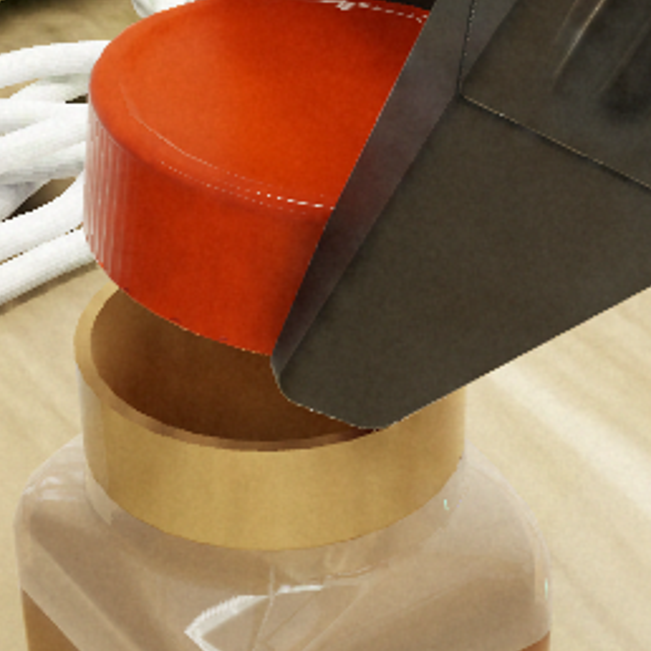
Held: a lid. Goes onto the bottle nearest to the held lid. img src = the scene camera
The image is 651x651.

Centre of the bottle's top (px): (268, 334)
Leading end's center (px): (327, 235)
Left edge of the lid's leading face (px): (81, 216)
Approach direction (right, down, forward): [-0.02, 0.81, 0.58]
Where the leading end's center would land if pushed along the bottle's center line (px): (329, 331)
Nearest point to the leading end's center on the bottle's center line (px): (264, 237)

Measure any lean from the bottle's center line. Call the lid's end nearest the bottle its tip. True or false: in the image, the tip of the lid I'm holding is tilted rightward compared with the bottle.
False

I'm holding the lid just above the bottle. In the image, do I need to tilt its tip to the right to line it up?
Yes

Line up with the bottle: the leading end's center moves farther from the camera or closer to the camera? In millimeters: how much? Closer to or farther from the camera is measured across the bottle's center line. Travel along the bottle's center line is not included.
0.0 mm

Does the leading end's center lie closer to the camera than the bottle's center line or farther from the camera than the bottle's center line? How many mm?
0.0 mm

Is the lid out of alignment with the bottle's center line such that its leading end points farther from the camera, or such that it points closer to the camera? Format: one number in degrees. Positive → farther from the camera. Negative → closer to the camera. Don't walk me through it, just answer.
-1
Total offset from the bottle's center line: 5.7 mm
